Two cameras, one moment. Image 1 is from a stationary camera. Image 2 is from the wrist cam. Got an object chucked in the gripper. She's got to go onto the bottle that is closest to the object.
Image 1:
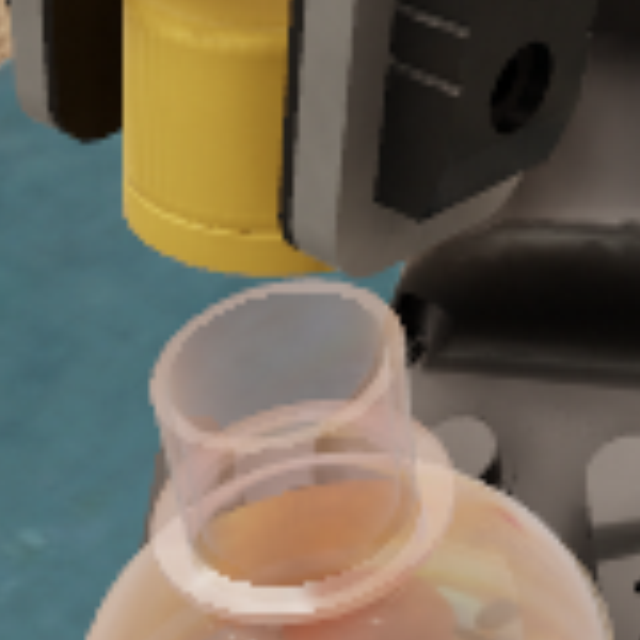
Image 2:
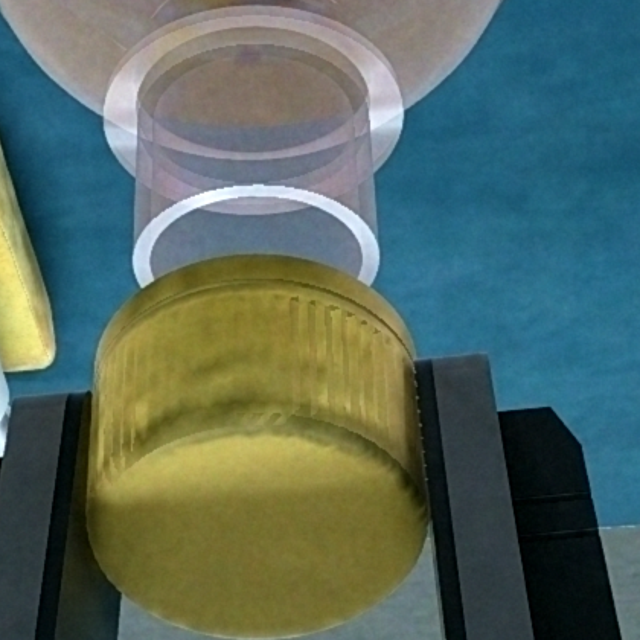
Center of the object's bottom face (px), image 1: (287, 191)
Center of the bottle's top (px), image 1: (274, 361)
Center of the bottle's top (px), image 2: (256, 263)
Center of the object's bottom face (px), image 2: (256, 376)
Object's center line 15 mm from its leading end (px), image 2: (257, 494)
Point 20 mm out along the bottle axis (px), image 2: (257, 431)
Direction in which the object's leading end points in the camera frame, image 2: [-0.01, -0.64, 0.76]
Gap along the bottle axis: 16.7 mm
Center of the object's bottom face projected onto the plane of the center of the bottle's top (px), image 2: (255, 237)
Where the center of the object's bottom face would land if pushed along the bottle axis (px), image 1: (310, 337)
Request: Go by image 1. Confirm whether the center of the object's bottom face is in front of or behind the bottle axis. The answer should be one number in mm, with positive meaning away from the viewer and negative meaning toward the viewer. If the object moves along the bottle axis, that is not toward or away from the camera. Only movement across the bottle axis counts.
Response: 2.3
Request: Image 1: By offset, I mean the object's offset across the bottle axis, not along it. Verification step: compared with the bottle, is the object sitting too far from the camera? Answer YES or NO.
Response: YES
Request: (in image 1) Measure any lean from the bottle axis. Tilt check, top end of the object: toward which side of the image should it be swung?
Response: Left
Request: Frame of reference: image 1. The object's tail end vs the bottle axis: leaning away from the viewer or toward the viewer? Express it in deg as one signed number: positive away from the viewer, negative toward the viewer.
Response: 6
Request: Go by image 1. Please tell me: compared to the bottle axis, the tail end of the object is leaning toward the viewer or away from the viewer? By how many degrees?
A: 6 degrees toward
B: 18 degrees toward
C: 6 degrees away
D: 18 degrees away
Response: C
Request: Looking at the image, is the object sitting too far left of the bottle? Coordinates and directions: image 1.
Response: No
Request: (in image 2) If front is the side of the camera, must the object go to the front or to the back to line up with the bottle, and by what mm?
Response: To the back, 4.5 mm.
